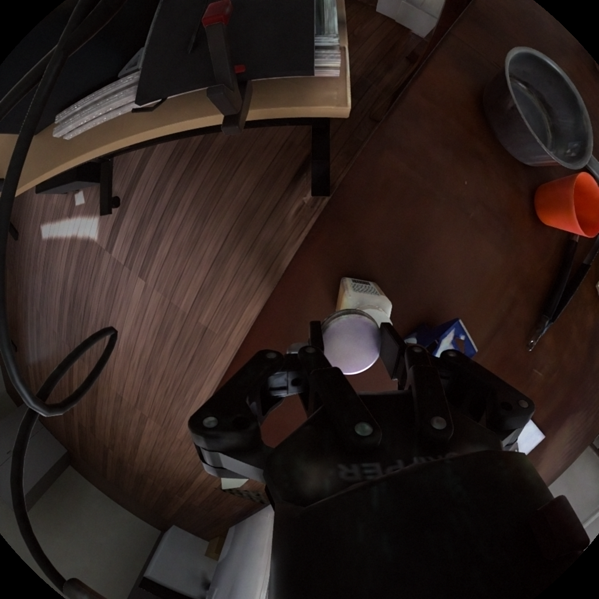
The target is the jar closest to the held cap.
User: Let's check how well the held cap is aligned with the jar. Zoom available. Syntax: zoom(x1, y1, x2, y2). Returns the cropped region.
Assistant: zoom(260, 240, 430, 410)
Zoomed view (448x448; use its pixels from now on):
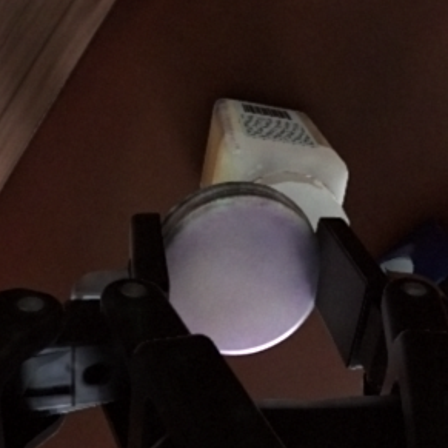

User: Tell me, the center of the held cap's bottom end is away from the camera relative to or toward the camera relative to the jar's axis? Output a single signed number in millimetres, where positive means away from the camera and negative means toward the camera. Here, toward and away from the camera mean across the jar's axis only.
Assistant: -10.7

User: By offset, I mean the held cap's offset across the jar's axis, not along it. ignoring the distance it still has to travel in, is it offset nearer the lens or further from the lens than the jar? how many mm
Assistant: nearer the lens, 10.7 mm

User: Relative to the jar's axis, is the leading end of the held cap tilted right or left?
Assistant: Left

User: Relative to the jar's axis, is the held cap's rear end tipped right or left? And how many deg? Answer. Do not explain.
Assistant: Right, 6°

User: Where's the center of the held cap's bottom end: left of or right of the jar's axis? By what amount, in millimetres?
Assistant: Left, 15.8 mm

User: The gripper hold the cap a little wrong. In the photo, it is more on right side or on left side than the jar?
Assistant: Left side

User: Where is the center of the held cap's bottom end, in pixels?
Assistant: (233, 263)

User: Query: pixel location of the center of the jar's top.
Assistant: (287, 244)

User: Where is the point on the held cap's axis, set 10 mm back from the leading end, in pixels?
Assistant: (239, 279)

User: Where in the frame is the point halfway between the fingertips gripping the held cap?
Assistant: (235, 244)

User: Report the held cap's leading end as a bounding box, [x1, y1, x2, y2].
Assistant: [147, 181, 317, 338]

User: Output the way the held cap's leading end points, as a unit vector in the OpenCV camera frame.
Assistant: [0.02, -0.23, 0.97]

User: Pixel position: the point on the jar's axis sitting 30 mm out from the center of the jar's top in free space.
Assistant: (303, 289)

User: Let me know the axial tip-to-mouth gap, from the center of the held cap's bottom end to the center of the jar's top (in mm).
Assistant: 26.0 mm

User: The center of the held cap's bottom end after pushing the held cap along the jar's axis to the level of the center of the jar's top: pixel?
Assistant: (227, 226)

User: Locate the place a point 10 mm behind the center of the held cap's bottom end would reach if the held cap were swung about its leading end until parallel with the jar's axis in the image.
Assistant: (236, 280)
